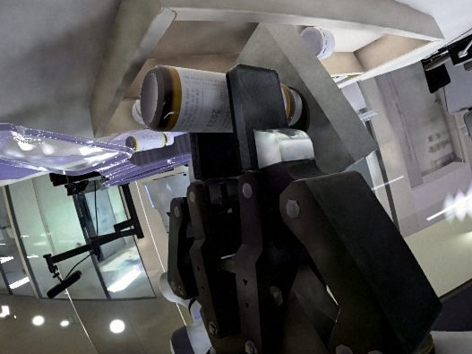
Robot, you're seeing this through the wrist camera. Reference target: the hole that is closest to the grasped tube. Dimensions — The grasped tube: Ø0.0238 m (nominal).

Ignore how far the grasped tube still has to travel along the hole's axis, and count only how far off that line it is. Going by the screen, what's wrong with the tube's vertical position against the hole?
It's high
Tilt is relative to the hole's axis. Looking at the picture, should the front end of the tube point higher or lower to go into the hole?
higher
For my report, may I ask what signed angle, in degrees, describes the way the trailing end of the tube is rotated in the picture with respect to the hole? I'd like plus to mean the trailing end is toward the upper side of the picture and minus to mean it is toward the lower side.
+10.6°
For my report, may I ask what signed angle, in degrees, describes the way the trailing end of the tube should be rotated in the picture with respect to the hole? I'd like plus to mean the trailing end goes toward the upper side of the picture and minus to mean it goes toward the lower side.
-10.6°
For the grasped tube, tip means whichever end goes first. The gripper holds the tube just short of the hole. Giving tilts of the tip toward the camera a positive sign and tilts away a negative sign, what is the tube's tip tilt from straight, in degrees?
-2.2°
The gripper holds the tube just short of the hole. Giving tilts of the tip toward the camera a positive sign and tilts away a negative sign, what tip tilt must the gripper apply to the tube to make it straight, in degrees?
+2.2°
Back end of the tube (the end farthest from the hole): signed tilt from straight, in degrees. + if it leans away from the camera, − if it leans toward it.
-2.2°
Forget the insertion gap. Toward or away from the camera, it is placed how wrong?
Too much toward the camera
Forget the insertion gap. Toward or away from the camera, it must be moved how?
Away from the camera
